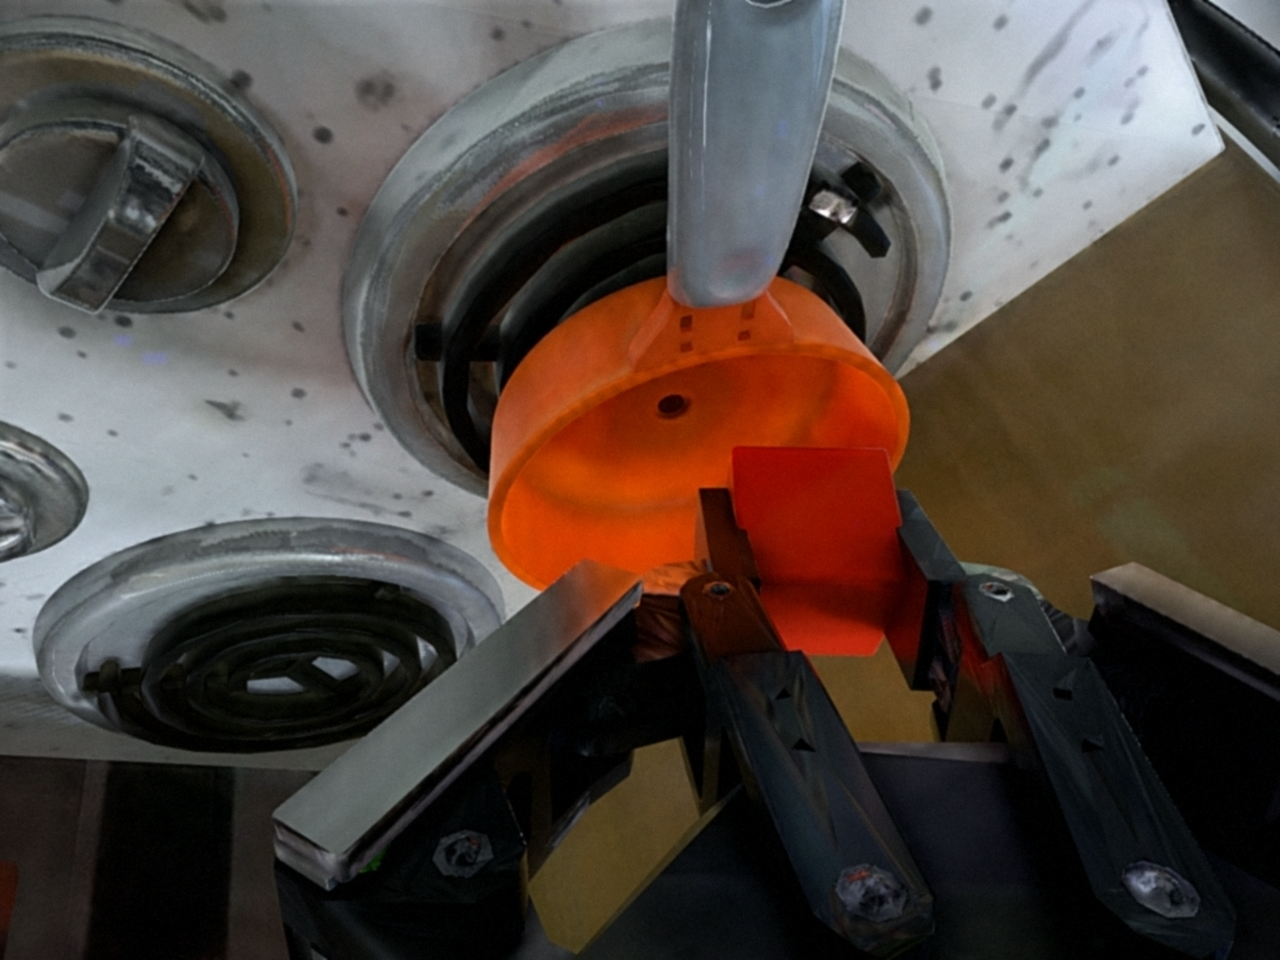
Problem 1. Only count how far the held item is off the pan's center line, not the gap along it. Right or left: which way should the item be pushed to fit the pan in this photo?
It should be pushed to the left.
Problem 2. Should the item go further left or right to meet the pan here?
left
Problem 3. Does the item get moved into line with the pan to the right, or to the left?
left
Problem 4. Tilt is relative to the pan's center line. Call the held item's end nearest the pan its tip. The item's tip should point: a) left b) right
a
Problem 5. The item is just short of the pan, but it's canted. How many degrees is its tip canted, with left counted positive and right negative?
-13°
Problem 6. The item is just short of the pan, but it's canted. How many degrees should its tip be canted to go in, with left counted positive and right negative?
+13°
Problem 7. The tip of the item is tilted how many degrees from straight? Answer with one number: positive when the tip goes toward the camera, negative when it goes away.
-5°
